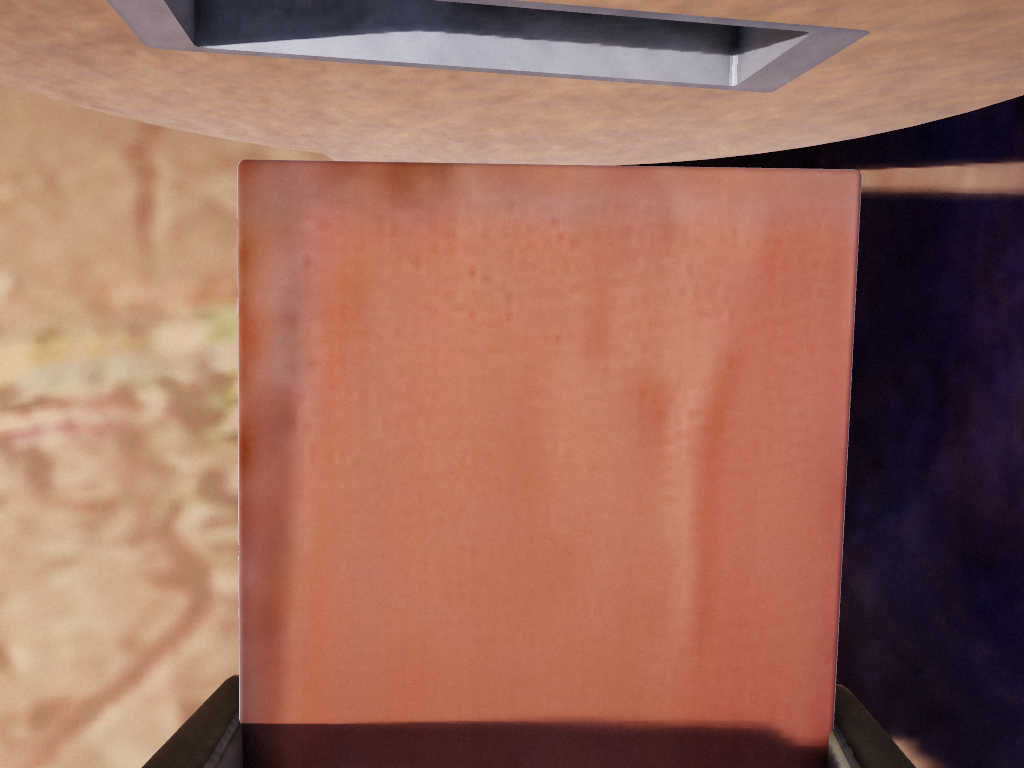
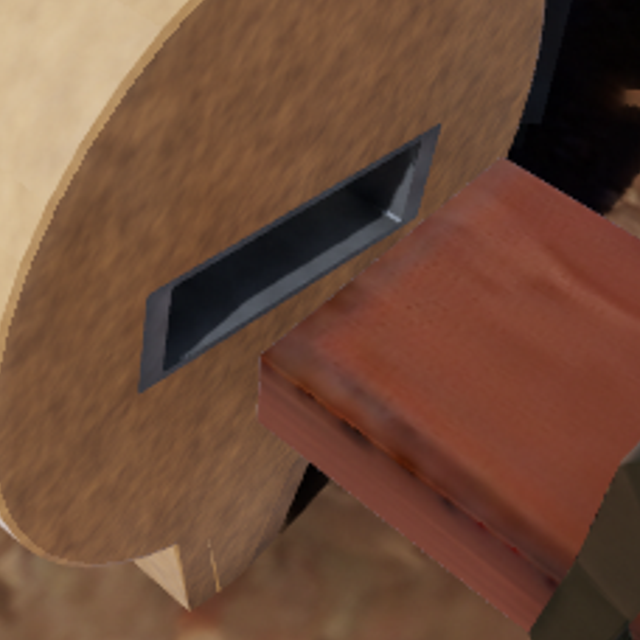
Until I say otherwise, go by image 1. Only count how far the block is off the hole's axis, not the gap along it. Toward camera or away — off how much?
3.0 mm away from the camera.
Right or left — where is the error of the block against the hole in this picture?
Right
